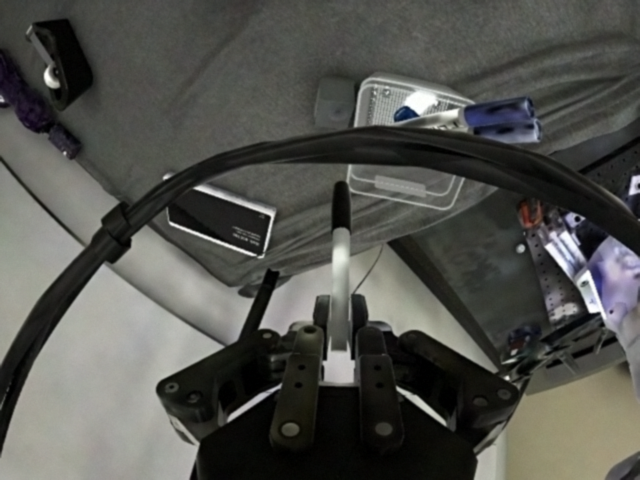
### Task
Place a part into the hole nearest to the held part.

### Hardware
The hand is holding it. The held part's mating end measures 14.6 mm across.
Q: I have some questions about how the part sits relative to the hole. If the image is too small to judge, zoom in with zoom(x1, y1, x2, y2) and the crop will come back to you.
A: zoom(230, 70, 430, 270)
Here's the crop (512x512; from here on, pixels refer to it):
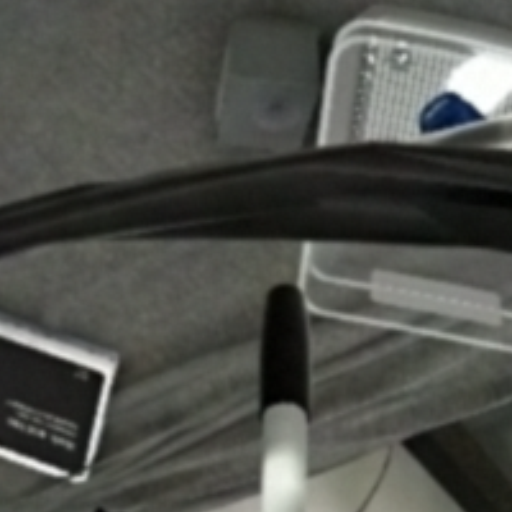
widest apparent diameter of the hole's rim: 42 px
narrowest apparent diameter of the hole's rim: 28 px
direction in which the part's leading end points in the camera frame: [0.06, -0.77, 0.64]
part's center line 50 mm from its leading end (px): (284, 412)

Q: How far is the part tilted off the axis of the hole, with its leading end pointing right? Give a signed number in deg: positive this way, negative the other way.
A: 1
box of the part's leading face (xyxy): [265, 281, 305, 312]
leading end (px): (285, 297)
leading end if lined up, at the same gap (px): (276, 293)
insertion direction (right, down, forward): [0.03, -0.94, 0.34]
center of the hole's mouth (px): (275, 115)

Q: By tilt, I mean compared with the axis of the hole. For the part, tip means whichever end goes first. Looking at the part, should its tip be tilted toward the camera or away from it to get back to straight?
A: toward

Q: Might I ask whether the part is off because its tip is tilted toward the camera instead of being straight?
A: No
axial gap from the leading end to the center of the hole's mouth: 81 mm

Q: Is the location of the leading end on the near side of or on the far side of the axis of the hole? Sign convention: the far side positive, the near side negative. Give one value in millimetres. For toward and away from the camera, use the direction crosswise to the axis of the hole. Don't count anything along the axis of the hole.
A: 2

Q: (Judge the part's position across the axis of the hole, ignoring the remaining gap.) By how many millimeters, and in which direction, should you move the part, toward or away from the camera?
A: 2 mm toward the camera
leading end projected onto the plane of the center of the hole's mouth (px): (283, 119)

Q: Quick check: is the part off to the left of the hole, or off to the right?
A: It's off to the right.
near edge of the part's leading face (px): (285, 281)
